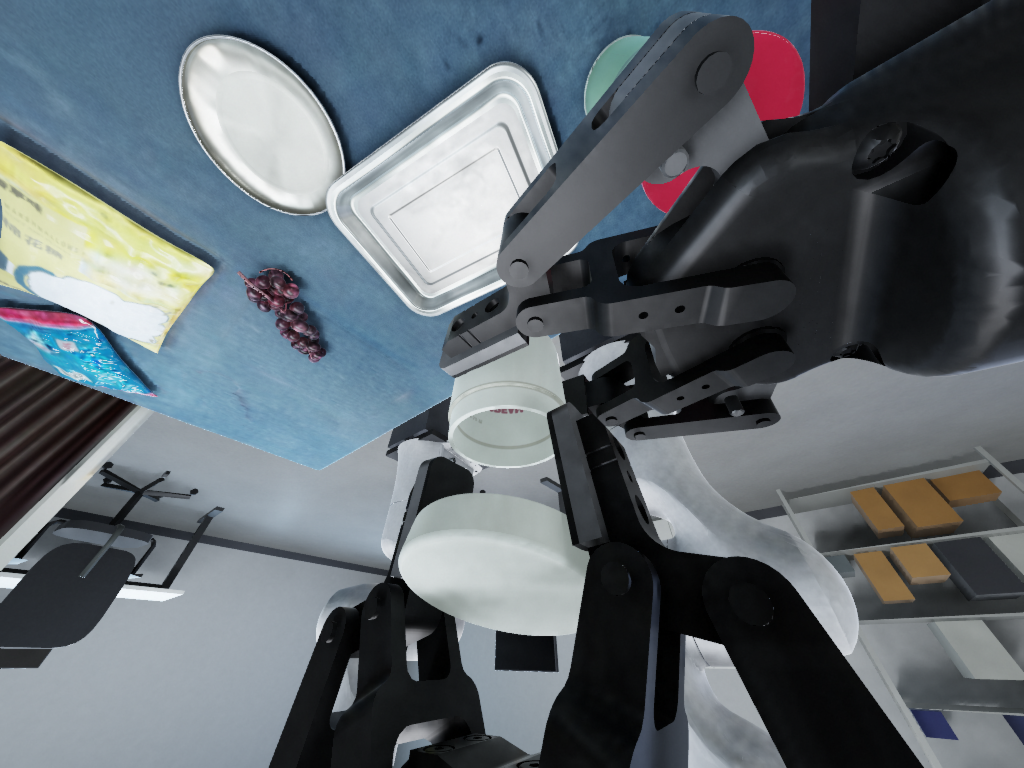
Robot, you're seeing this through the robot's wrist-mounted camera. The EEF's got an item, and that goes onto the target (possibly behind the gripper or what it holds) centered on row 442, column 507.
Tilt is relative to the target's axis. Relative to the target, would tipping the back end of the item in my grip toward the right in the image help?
Yes
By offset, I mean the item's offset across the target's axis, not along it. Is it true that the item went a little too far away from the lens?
No
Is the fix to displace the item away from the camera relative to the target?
Yes
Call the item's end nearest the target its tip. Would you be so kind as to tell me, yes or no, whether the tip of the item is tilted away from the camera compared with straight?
Yes
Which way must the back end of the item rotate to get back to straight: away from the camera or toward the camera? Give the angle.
Away from the camera, 13°
